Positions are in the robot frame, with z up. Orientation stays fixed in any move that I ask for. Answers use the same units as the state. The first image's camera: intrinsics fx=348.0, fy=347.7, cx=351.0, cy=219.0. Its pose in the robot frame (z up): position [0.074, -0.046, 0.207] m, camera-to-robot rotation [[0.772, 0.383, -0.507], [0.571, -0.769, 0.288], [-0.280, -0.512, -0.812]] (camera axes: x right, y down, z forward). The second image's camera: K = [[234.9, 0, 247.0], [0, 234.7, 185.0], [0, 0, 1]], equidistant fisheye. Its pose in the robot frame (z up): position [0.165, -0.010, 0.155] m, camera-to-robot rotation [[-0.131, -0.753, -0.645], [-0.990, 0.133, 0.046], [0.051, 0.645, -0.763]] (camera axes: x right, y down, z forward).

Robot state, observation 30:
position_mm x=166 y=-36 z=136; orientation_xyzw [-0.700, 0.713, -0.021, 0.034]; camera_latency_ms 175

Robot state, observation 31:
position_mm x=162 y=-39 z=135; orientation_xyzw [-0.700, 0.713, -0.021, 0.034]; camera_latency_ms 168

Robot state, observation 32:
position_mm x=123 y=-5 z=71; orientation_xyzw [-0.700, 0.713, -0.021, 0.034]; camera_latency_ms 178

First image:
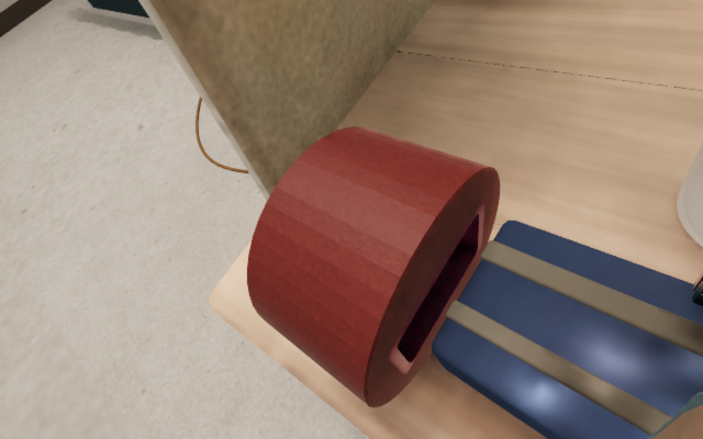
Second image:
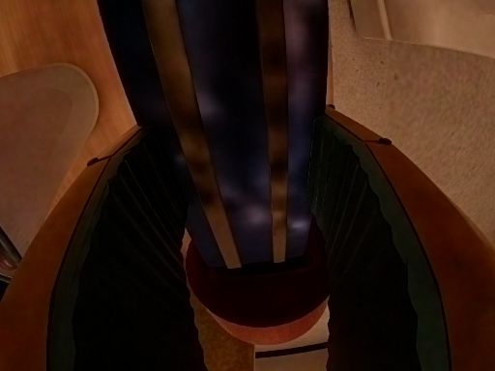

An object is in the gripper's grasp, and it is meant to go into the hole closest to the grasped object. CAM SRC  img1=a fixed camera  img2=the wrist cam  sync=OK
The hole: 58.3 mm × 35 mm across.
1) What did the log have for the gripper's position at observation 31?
x=162 y=-39 z=135
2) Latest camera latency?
178 ms
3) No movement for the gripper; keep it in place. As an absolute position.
x=123 y=-5 z=71
